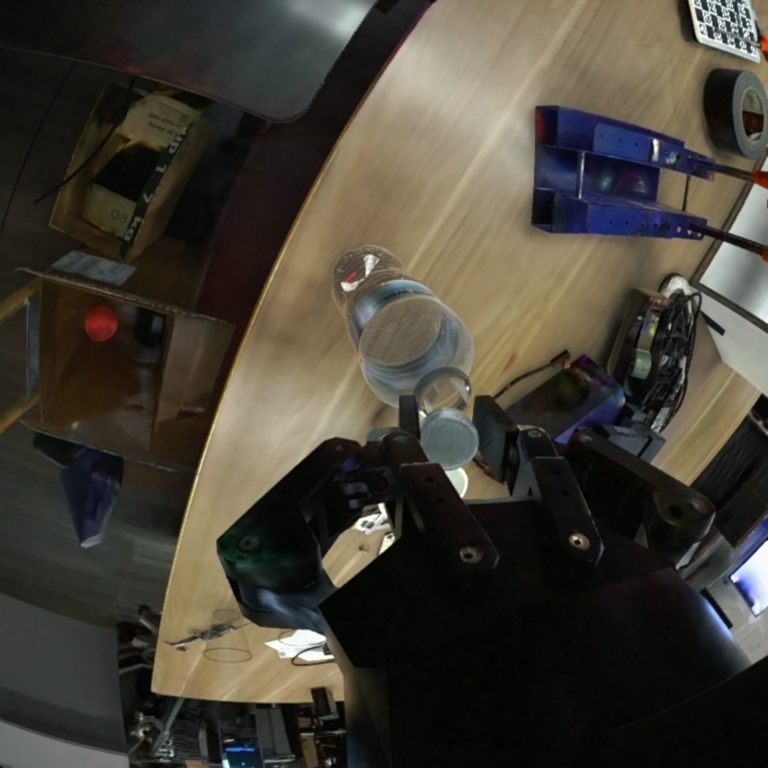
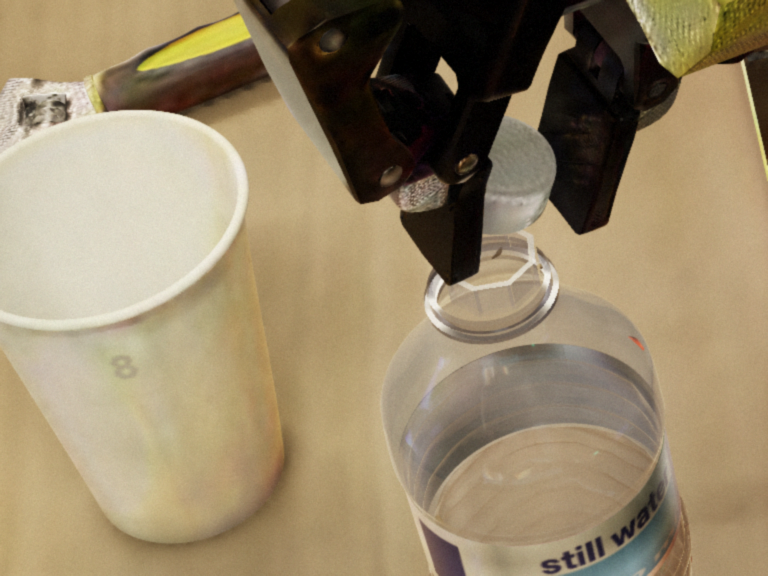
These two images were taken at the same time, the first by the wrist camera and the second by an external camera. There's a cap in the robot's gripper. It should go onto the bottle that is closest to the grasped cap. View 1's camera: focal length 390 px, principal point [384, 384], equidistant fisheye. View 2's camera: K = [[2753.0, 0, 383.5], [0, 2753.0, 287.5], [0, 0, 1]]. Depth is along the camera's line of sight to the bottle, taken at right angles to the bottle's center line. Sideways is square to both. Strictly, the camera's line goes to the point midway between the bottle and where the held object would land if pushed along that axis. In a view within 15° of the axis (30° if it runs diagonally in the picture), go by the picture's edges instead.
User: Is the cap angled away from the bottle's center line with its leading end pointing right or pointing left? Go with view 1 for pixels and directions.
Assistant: Right

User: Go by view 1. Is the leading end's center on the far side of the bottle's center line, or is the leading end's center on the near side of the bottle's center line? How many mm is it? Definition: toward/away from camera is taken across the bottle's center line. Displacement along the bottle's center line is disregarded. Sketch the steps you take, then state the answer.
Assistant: View 1: leading end at [445, 434], bottle at [450, 406]
View 2: leading end at [487, 188], bottle at [488, 255]
Let g be the gap along the axis, d the offset away from view 1's camera, and s the offset to the right in view 1
s ≈ -8.2 mm
In view 1 it looks 9.6 mm out along the axis: 0.7 g + 0.72 d + 0.02 s = 9.6
In view 2 it looks 3.3 mm across the axis (right is positive): -0.79 d - 0.61 s = 3.3
Solving: g = 11.7 mm, d = 2.2 mm
=> Far side, 2.2 mm

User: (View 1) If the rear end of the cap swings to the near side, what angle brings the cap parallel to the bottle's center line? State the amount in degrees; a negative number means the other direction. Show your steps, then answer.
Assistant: Leading end at [445, 434]
10 mm back along its center line: [449, 445]
If it were straight, that would be at [453, 450]
The difference has a component of 4.7 px to the near side
At about 1.54 px/mm, that's 4.7 / 1.54 = 3.1 mm
Its rear end leans asin(3.1 / 10) = 18° that way, so its leading end points to the far side
=> -18
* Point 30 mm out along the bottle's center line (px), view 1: [476, 450]
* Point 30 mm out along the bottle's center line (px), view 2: [463, 154]
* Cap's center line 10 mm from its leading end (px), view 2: [493, 157]
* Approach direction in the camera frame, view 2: [0.20, 0.70, 0.69]
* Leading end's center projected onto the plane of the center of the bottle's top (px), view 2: [497, 228]
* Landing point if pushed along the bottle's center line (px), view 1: [436, 418]
